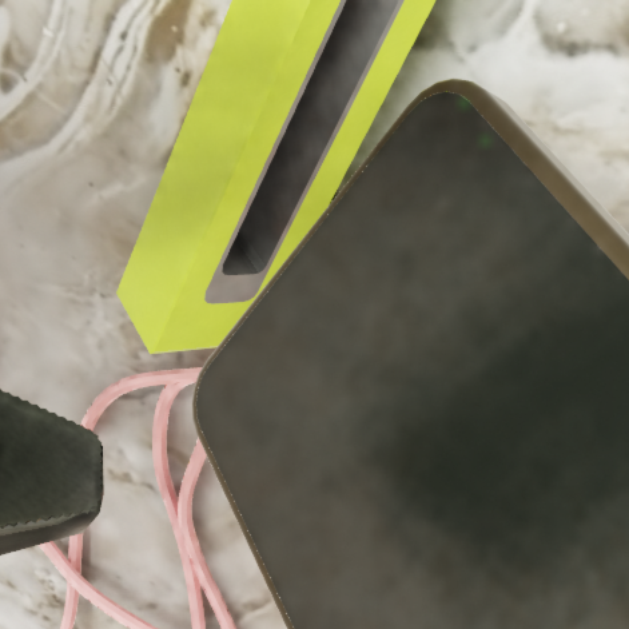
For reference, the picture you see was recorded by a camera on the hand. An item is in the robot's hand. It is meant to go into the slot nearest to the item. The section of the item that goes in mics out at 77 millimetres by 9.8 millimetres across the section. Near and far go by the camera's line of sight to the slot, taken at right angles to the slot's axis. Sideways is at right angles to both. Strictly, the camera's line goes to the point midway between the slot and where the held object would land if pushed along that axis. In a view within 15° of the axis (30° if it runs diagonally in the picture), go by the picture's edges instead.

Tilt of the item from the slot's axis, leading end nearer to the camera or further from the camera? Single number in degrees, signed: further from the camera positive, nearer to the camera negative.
5
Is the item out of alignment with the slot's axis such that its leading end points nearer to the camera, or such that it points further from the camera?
Further
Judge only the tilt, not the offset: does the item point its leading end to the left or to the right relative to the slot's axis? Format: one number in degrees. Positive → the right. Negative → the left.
2
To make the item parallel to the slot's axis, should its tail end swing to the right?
Yes
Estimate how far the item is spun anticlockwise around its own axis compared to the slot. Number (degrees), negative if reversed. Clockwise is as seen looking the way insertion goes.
-14
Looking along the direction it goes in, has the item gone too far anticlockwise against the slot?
No
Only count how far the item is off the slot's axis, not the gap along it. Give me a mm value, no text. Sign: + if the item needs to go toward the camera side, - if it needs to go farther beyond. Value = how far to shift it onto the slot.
-8
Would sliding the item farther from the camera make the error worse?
No
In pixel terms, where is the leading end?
(318, 242)
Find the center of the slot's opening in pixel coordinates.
(314, 121)
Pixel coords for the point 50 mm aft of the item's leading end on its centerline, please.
(467, 473)
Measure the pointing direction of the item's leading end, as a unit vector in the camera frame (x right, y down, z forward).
[-0.47, -0.69, 0.55]
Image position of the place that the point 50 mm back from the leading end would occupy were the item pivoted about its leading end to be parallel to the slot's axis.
(486, 472)
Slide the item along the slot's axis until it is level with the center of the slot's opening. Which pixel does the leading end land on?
(244, 140)
